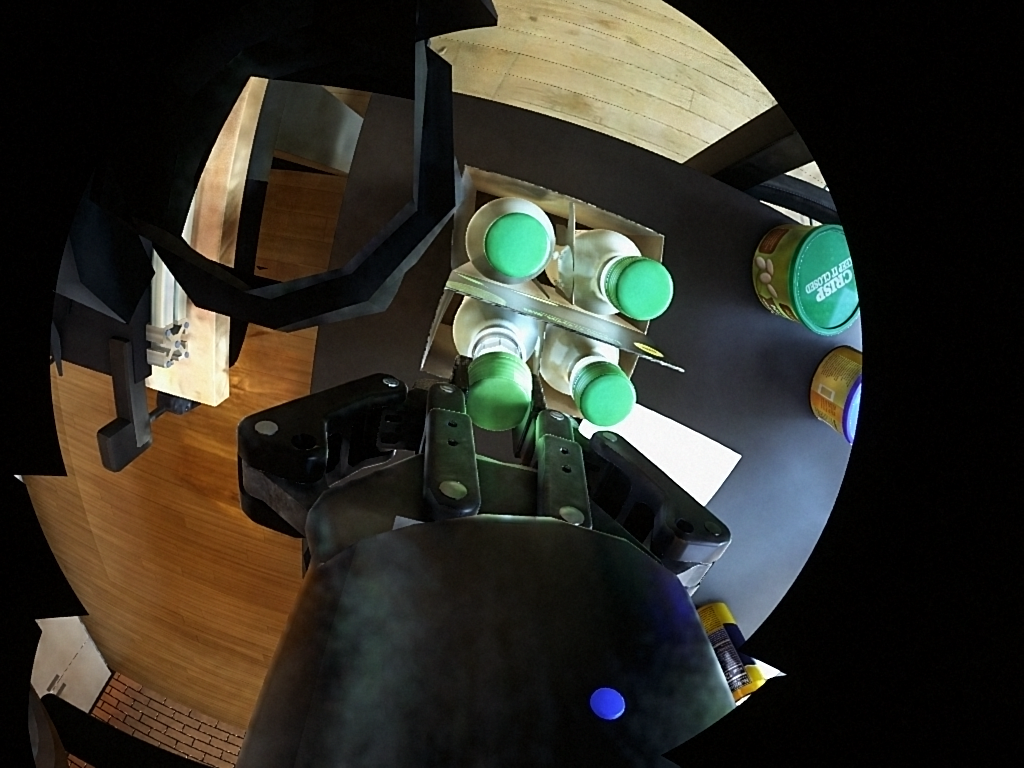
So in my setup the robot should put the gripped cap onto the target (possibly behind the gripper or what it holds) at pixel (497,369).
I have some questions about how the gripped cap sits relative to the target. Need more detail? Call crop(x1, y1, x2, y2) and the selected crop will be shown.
crop(440, 300, 560, 420)
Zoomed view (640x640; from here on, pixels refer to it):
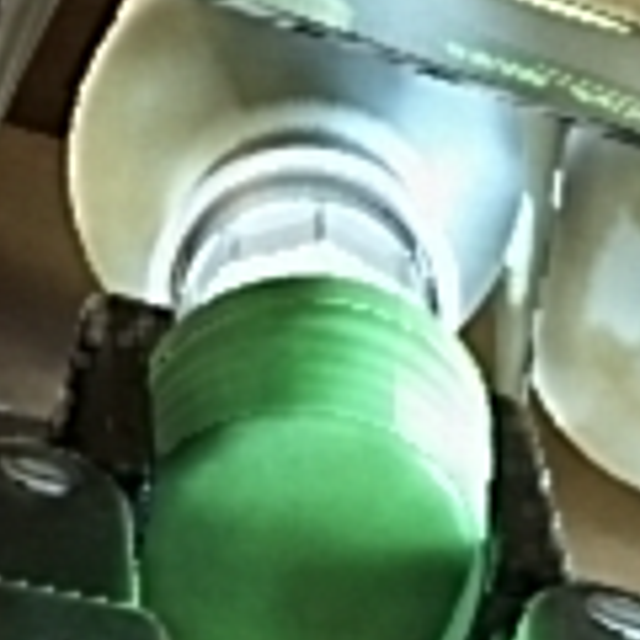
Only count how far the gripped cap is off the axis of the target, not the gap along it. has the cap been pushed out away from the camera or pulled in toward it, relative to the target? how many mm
pushed out away from the camera, 1.5 mm
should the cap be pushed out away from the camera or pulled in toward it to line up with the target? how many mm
pulled in toward the camera, 1.5 mm
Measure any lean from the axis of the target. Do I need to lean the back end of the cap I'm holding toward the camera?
Yes.
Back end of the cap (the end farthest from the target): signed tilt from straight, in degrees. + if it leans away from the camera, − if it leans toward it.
15°
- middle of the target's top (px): (305, 371)
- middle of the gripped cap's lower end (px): (311, 422)
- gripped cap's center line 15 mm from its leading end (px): (301, 545)
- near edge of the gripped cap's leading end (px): (302, 271)
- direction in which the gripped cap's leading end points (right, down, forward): [0.02, -0.57, 0.82]
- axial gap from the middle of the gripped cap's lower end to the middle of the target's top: 0.78 cm
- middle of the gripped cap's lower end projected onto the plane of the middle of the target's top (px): (310, 389)
